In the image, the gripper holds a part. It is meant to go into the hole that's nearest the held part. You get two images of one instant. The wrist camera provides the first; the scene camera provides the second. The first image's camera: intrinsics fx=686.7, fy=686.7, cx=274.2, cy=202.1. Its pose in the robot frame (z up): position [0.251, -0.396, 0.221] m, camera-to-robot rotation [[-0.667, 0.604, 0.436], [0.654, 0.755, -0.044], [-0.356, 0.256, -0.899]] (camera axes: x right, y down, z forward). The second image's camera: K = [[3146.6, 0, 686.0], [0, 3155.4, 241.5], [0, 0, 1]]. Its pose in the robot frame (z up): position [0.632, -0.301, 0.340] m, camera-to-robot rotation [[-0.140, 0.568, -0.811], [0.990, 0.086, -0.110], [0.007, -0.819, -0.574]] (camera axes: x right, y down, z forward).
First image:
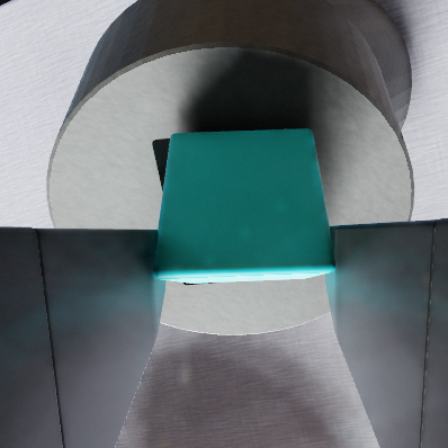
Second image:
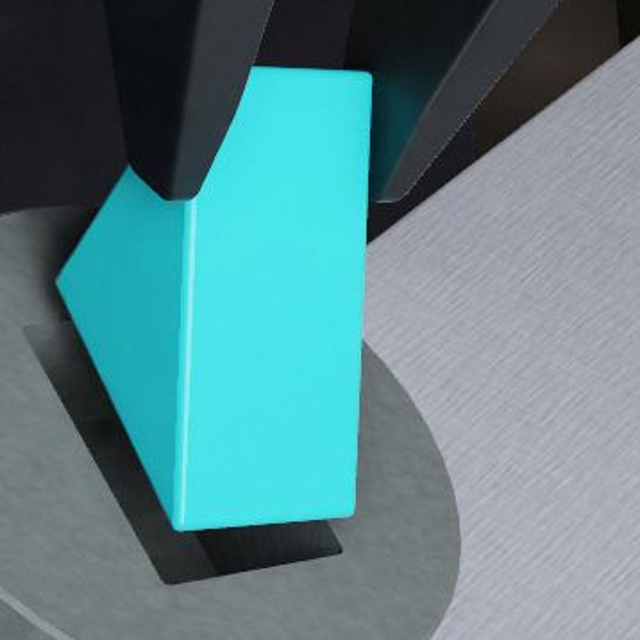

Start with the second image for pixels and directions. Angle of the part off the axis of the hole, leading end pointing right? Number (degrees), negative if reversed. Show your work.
Leading end at (201, 400)
30 mm back along its center line: (309, 250)
If it were straight, that would be at (304, 247)
The difference has a component of 5.6 px right
At about 8.08 px/mm, that's 5.6 / 8.08 = 0.7 mm
Its rear end leans asin(0.7 / 30) = 1° that way, so its leading end points left
So: -1
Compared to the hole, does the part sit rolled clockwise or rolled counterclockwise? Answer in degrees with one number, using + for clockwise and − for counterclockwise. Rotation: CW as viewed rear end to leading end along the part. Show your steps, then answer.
Across its leading end, its midline runs from (141, 279) to (264, 527)
Matched to the hole, that would run from (132, 279) to (272, 526)
So it's rolled about 4° clockwise
So: 4
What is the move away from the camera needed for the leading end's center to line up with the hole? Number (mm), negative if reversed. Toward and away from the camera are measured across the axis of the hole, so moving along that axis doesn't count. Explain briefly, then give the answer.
The second image: leading end at (201, 400), hole at (183, 440)
The first image: leading end at (245, 208), hole at (232, 213)
Let g be the gap along the axis, d the offset away from the second image's camera, and s the offset to the right in the second image
s ≈ -1.0 mm
In the second image it looks 5.5 mm out along the axis: 0.75 g + 0.66 d = 5.5
In the first image it looks -1.1 mm out along the axis: 0.62 g - 0.55 d + 0.56 s = -1.1
Solving: g = 3.2 mm, d = 4.6 mm
So: -4.6
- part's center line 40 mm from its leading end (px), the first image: (248, 353)
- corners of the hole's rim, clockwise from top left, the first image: (151, 139), (291, 128), (302, 276), (183, 285)
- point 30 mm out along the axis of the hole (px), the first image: (229, 311)
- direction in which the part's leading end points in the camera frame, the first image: [-0.05, -0.62, 0.79]
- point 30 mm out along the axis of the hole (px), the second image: (286, 288)
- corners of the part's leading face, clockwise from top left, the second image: (49, 280), (228, 277), (352, 519), (171, 535)
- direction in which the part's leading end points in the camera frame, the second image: [-0.53, 0.65, 0.54]
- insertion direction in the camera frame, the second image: [-0.51, 0.66, 0.55]
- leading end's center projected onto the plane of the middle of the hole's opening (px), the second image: (190, 416)
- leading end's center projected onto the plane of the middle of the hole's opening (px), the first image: (245, 199)
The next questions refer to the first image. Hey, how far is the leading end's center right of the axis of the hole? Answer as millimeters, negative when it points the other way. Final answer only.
2.7
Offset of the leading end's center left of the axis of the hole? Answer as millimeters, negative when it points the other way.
-2.7
